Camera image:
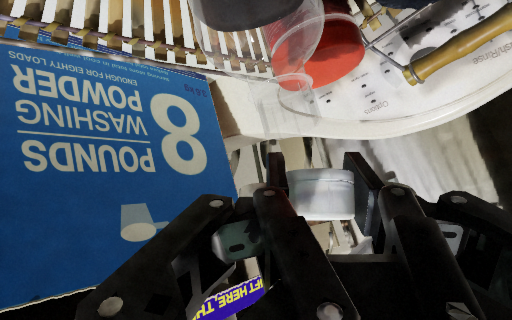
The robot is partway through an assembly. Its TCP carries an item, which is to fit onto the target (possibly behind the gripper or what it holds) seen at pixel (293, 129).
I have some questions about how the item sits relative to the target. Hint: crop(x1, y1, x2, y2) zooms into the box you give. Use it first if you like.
crop(230, 110, 420, 300)
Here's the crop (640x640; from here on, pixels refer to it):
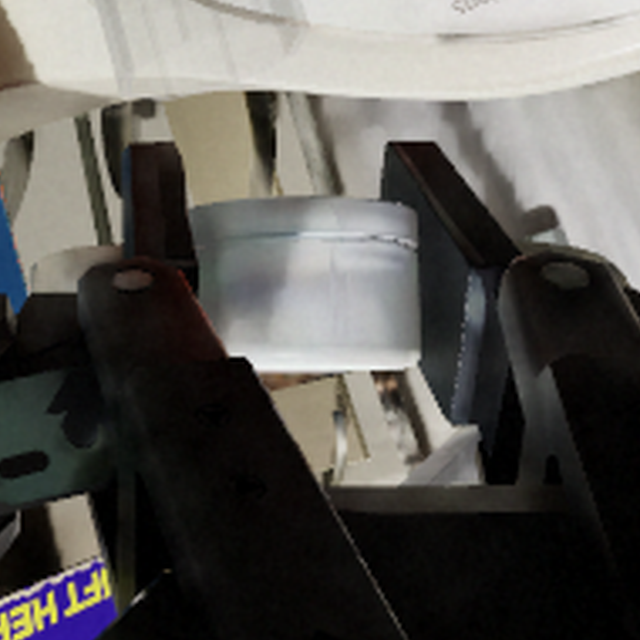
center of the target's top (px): x=212, y=64
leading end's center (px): x=293, y=216
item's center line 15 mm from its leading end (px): x=297, y=332
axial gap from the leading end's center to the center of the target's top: 22 mm
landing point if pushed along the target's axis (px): x=246, y=60
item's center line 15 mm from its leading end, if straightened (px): x=327, y=328
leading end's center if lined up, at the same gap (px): x=259, y=222
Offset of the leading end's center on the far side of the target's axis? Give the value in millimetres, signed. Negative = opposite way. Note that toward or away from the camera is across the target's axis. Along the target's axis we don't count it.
3
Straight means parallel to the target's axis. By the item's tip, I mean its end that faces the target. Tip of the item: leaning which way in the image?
Right
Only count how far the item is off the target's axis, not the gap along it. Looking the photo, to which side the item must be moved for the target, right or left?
Left
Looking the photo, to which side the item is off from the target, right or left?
Right
